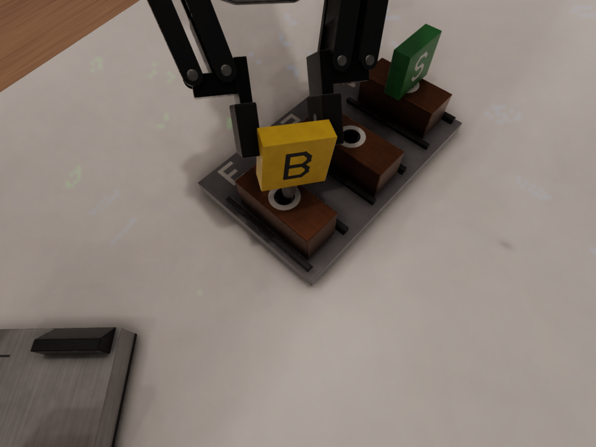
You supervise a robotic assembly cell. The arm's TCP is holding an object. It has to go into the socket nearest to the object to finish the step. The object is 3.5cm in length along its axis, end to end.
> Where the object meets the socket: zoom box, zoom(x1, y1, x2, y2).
zoom(250, 110, 350, 210)
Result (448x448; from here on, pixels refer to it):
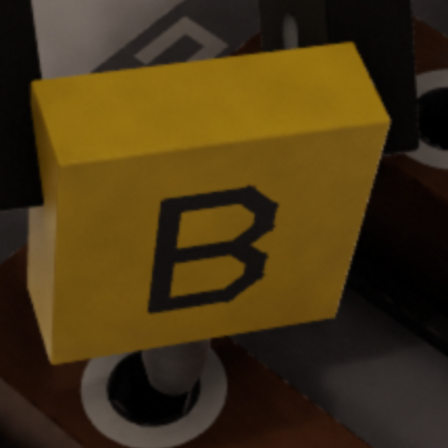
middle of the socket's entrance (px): (153, 386)
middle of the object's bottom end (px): (171, 377)
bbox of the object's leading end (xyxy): [144, 355, 198, 399]
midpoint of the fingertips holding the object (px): (175, 173)
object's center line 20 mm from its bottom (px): (193, 234)
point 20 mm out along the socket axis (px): (138, 255)
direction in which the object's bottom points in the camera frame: [-0.11, 0.53, 0.84]
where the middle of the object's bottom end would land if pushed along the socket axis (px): (172, 389)
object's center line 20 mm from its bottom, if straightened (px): (159, 243)
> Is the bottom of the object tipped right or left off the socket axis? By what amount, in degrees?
8 deg left
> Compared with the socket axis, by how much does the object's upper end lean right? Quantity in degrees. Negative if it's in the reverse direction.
8
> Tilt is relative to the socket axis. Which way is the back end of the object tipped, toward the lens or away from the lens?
Away from the lens
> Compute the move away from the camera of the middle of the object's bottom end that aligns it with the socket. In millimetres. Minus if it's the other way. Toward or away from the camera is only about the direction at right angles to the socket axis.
0.5
